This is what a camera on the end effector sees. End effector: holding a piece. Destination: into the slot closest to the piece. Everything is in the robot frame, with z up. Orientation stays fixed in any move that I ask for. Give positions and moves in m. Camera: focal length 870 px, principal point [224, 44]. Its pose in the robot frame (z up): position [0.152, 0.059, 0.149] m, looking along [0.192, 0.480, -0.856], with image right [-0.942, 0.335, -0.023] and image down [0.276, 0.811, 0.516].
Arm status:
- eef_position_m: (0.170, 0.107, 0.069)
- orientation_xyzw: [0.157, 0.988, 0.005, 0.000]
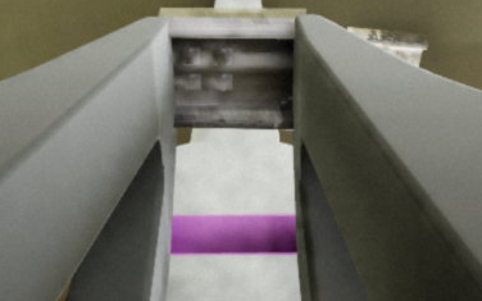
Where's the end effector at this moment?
(0.170, 0.107, 0.069)
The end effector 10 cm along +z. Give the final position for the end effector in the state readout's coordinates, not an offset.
(0.170, 0.107, 0.169)
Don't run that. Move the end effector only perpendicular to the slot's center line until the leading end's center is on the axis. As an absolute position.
(0.171, 0.107, 0.067)
